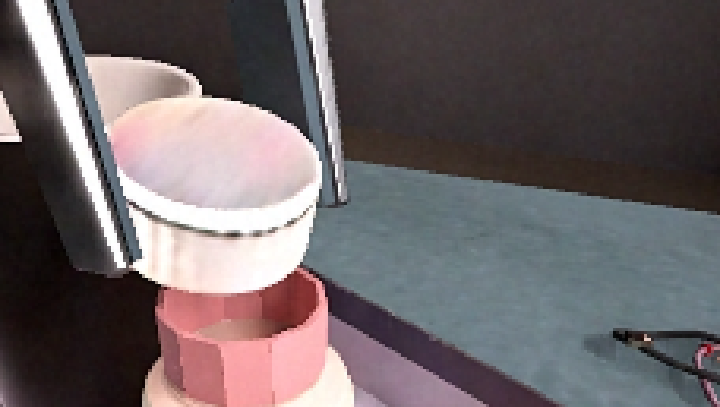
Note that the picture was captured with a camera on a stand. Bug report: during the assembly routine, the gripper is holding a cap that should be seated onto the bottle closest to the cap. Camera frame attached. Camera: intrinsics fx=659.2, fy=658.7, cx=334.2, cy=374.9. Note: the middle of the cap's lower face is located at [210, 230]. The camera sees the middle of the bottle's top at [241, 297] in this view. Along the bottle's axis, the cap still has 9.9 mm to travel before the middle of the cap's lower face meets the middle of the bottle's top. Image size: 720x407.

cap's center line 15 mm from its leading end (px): [214, 167]
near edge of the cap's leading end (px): [211, 298]
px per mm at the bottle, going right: 4.9
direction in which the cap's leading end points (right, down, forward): [-0.19, 0.64, 0.74]
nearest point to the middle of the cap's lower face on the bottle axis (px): [238, 253]
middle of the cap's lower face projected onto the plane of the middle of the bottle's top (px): [214, 272]
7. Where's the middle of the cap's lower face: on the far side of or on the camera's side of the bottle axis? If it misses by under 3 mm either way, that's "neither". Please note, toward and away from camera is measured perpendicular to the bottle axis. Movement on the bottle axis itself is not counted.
far side
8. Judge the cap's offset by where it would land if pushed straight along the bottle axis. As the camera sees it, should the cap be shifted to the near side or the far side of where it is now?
the near side
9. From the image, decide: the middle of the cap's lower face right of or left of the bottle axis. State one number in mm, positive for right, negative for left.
-5.3
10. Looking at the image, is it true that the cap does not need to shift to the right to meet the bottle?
No
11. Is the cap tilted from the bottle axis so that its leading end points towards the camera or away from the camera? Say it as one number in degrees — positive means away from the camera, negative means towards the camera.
13
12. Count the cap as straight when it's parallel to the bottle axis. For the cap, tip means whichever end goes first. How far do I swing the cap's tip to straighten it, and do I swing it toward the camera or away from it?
13°, toward the camera
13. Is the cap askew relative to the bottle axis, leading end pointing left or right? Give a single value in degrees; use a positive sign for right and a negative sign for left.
-8
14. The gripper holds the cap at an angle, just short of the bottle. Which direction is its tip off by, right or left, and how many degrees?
Left, 8 degrees
